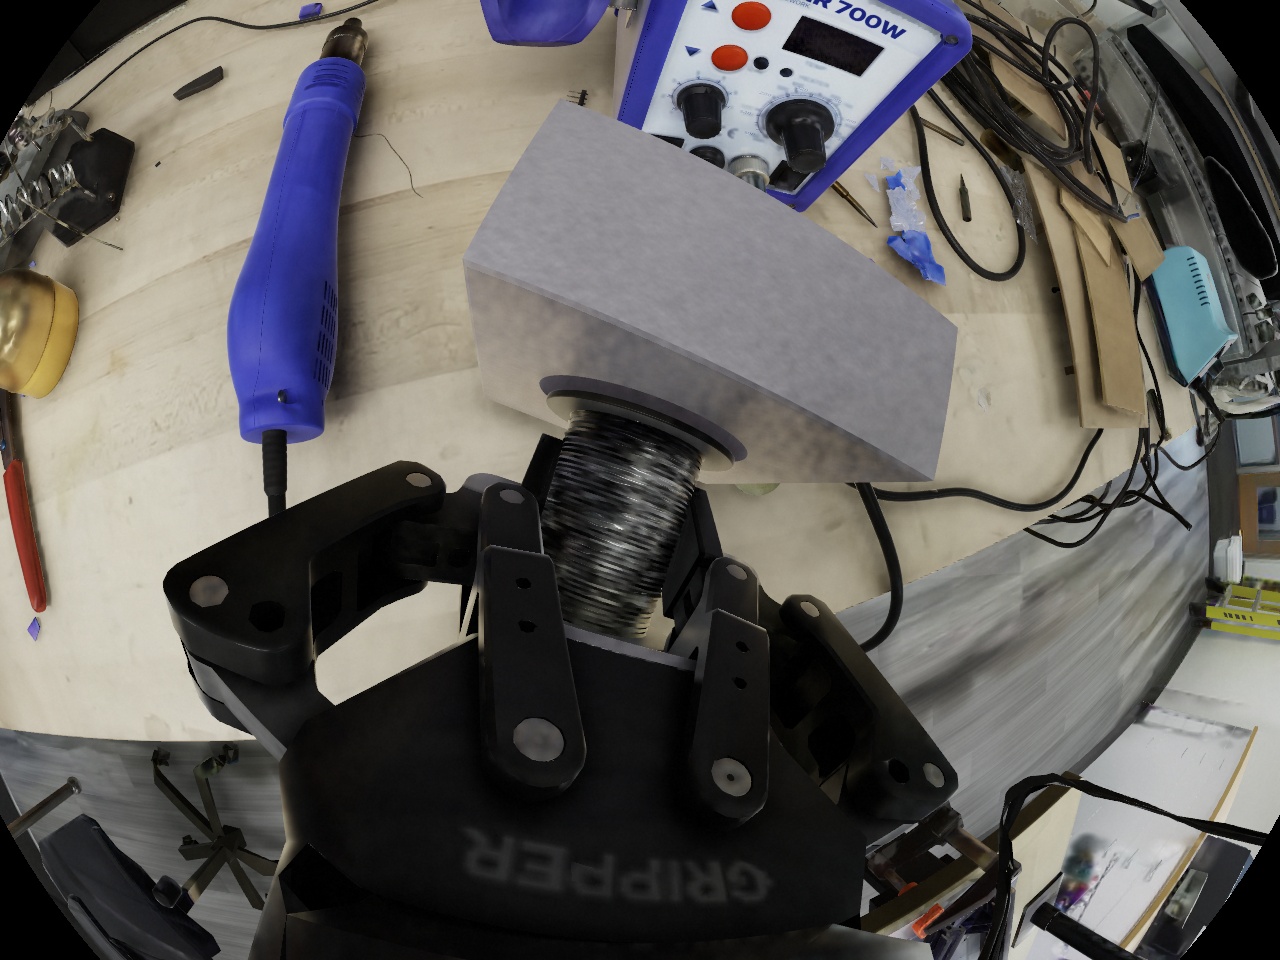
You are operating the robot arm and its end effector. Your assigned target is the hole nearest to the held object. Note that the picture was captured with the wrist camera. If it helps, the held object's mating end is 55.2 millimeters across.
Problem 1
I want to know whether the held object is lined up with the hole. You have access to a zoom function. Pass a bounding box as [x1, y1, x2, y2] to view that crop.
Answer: [510, 310, 860, 660]
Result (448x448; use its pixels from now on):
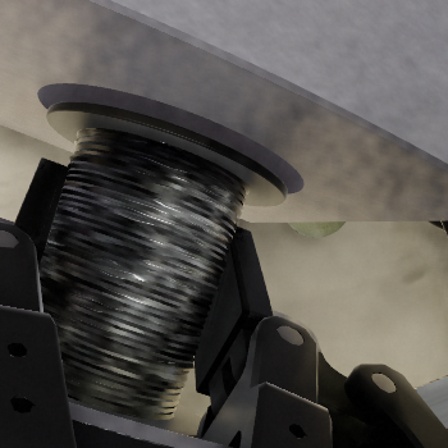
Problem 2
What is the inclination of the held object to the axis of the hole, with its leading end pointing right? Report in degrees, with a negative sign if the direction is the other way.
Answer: 0.0
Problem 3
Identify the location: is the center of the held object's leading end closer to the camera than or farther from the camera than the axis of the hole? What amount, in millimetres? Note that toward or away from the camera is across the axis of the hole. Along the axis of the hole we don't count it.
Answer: 6.3 mm farther
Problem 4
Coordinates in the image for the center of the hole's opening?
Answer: [169, 144]
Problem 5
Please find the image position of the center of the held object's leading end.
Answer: [167, 154]
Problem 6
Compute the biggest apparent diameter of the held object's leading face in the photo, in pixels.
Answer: 254
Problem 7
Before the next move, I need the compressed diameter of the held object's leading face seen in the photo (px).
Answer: 53
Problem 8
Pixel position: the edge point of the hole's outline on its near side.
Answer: [181, 108]
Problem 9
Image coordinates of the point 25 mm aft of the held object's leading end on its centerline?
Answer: [128, 262]
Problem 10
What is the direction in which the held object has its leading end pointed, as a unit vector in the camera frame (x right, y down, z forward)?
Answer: [0.33, -0.94, 0.11]
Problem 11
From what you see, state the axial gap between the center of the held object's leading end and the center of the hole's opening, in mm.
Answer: 0.9
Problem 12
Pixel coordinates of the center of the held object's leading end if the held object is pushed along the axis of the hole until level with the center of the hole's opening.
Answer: [168, 150]
